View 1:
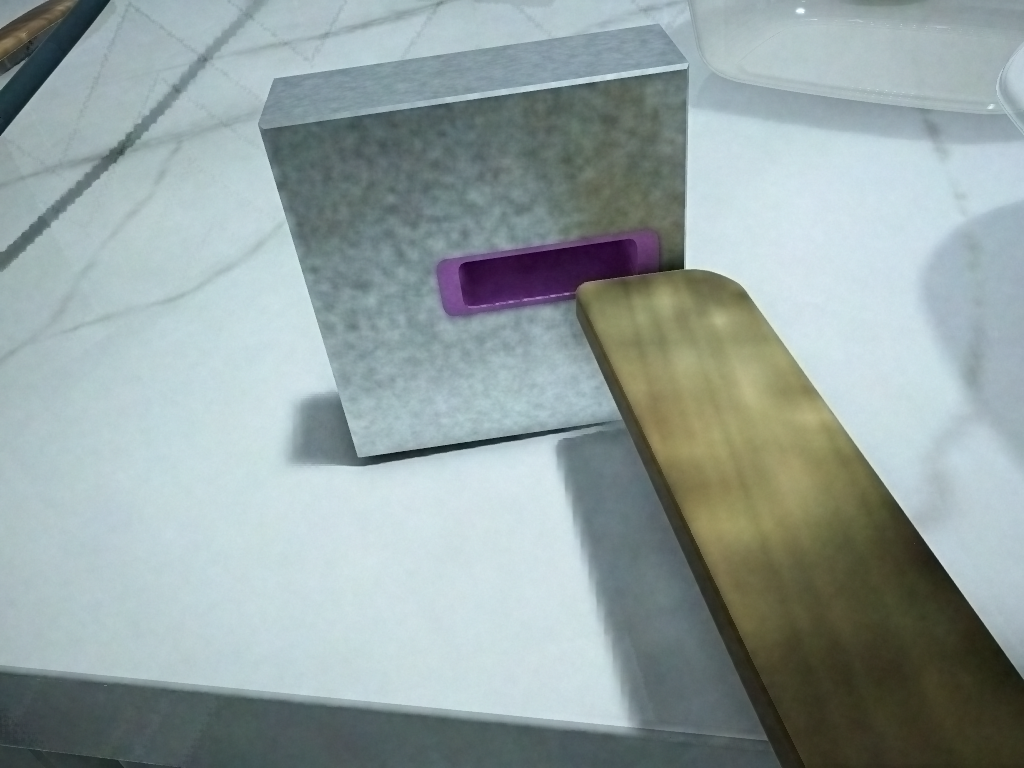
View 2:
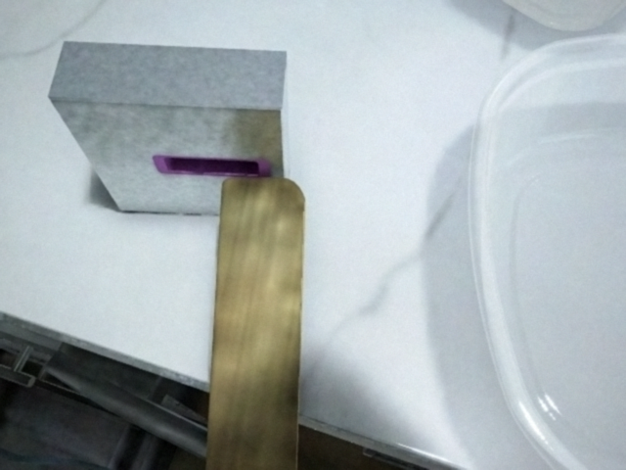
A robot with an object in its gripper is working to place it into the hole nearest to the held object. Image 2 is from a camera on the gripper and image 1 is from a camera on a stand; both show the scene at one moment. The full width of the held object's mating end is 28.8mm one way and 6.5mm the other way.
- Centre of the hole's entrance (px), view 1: (549, 274)
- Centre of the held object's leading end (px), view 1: (651, 285)
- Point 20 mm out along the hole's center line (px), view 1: (564, 338)
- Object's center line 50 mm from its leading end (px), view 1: (741, 452)
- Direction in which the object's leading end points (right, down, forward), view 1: [-0.10, -0.54, 0.84]
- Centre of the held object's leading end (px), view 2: (265, 180)
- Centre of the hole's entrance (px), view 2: (212, 167)
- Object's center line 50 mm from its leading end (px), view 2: (256, 314)
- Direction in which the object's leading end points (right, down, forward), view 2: [0.01, -0.87, 0.49]
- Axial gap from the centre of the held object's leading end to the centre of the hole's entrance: 1.8 mm
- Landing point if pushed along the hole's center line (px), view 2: (266, 175)
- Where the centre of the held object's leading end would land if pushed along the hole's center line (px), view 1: (649, 280)
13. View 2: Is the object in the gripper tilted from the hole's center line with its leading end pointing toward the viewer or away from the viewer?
Away
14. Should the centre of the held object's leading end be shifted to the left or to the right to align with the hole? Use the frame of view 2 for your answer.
Left
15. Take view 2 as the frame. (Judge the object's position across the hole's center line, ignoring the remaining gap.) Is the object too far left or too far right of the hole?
right
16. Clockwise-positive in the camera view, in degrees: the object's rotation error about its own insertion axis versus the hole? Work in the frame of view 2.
4°
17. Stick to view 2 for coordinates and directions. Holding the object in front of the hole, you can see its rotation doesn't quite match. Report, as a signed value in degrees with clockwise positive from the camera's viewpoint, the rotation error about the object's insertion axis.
+4 degrees
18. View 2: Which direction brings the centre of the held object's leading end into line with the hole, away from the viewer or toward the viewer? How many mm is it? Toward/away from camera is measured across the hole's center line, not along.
Toward, 1.6 mm
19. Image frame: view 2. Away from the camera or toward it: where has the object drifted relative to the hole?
Away from it
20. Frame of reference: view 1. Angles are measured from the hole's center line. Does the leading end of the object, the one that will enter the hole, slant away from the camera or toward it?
away
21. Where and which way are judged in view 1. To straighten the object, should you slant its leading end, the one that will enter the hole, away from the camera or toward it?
toward
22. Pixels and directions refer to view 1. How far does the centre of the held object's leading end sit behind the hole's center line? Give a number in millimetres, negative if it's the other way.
+8.3
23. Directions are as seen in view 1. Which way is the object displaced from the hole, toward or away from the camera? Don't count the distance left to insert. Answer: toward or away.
away
